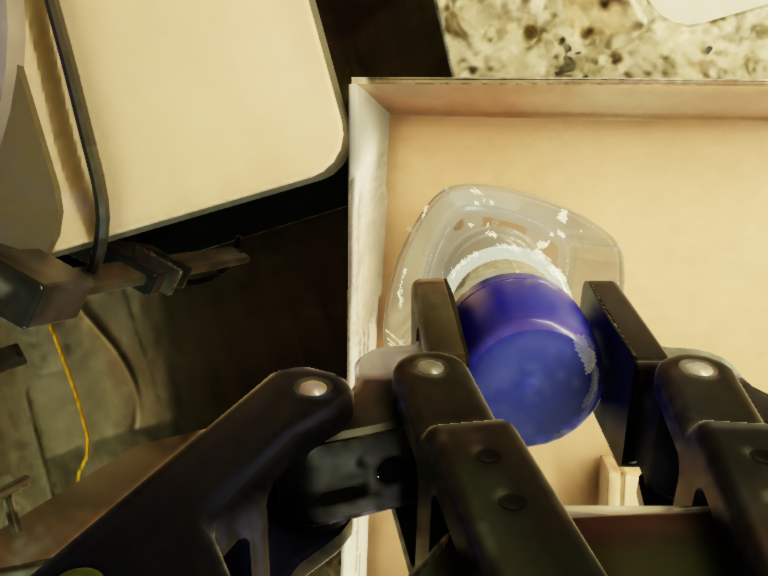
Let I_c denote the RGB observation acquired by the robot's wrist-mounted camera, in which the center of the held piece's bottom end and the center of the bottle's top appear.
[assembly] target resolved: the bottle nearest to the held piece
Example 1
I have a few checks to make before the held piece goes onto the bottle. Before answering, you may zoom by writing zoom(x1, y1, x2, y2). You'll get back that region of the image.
zoom(410, 230, 610, 430)
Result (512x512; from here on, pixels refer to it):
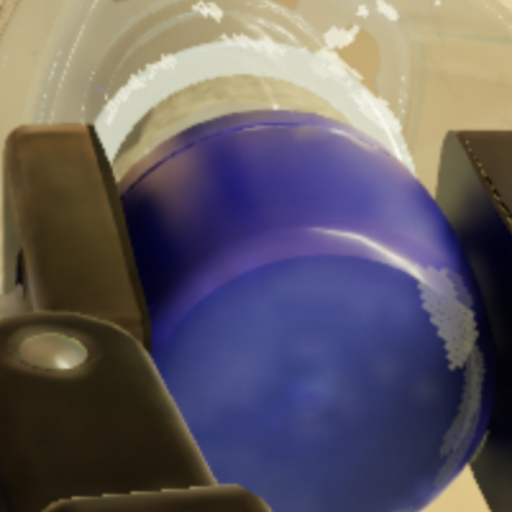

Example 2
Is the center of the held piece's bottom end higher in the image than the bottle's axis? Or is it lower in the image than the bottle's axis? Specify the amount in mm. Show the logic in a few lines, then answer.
Leading end at (256, 269), bottle at (249, 235)
Gap along the axis ≈ 8.9 mm
Pushed straight on, it lands at (253, 256)
Its miss has a component of 20.9 px down in the image
Scale that way ≈ 11.51 px/mm
Offset = 20.9 / 11.51 = 1.8 mm
=> 1.8 mm lower

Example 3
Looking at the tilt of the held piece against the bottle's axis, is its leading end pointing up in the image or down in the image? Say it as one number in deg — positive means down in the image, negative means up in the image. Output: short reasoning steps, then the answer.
Leading end at (256, 269)
20 mm back along its center line: (306, 393)
If it were straight, that would be at (266, 303)
The difference has a component of 92.5 px down in the image
At about 13.58 px/mm, that's 92.5 / 13.58 = 6.8 mm
Its back end leans asin(6.8 / 20) = 20° that way, so its leading end points up in the image
=> -20

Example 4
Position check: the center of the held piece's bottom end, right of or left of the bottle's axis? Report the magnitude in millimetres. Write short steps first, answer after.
Leading end at (256, 269), bottle at (249, 235)
Gap along the axis ≈ 8.9 mm
Pushed straight on, it lands at (253, 256)
Its miss has a component of 4.2 px right
Scale that way ≈ 11.69 px/mm
Offset = 4.2 / 11.69 = 0.4 mm
=> 0.4 mm right

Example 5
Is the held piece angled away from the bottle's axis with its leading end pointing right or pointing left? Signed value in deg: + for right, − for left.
-9
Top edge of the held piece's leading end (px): (271, 102)
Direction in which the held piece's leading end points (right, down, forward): [-0.04, -0.40, 0.91]
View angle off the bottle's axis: 6°
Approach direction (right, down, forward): [0.12, -0.07, 0.99]
